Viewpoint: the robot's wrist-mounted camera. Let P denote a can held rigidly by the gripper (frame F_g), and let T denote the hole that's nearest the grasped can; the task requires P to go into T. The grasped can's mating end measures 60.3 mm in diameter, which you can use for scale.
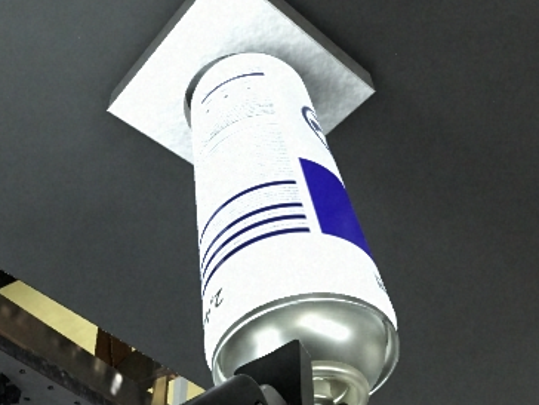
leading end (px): [248, 104]
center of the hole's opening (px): [244, 108]
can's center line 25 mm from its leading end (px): [254, 128]
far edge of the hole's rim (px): [246, 156]
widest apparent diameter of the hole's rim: 121 px
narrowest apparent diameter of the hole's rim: 103 px
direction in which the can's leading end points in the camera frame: [-0.09, -0.61, 0.78]
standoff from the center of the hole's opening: 5 mm
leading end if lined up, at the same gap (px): [244, 113]
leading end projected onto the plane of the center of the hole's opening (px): [248, 99]
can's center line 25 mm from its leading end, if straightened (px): [250, 132]
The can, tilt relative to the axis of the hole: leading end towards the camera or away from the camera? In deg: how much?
5° away
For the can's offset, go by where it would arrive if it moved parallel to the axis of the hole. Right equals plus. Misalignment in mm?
3 mm
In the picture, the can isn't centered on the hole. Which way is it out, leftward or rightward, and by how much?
Rightward, 3 mm
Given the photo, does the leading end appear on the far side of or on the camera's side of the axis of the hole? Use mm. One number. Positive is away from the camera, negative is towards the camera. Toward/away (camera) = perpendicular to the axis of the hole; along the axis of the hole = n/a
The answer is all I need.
-5
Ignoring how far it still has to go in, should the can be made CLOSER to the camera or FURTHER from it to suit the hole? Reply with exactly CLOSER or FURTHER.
FURTHER
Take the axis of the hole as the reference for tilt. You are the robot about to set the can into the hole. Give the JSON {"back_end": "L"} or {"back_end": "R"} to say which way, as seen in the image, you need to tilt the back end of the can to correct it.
{"back_end": "L"}
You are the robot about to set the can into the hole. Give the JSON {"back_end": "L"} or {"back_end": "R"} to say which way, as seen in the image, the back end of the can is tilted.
{"back_end": "R"}
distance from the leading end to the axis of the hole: 6 mm
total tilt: 7°
